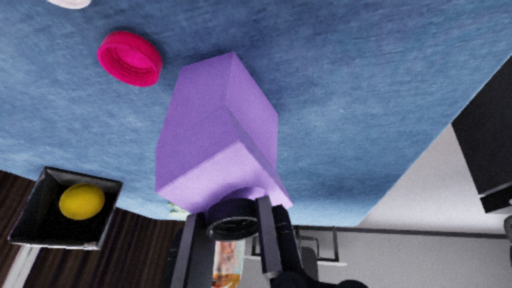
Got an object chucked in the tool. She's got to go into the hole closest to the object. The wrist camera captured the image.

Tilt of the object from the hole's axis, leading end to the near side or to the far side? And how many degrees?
near side, 5.2°
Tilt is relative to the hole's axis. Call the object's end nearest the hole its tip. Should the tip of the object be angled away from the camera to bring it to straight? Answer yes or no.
yes
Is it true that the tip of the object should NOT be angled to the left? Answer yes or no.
no
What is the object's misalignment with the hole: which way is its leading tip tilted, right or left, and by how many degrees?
Right, 10.0 degrees
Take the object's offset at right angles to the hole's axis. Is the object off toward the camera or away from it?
toward
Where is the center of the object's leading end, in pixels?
(234, 210)
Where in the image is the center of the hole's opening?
(243, 205)
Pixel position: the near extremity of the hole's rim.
(238, 188)
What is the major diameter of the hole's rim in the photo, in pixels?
56 px
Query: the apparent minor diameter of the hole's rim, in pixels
31 px
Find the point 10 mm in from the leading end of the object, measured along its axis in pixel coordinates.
(235, 229)
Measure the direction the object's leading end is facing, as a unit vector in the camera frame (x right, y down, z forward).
[-0.14, -0.73, 0.67]
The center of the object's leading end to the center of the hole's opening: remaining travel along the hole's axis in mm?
3 mm
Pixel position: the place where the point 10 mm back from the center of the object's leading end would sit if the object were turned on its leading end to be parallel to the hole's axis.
(239, 228)
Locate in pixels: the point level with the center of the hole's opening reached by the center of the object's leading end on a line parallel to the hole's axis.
(232, 205)
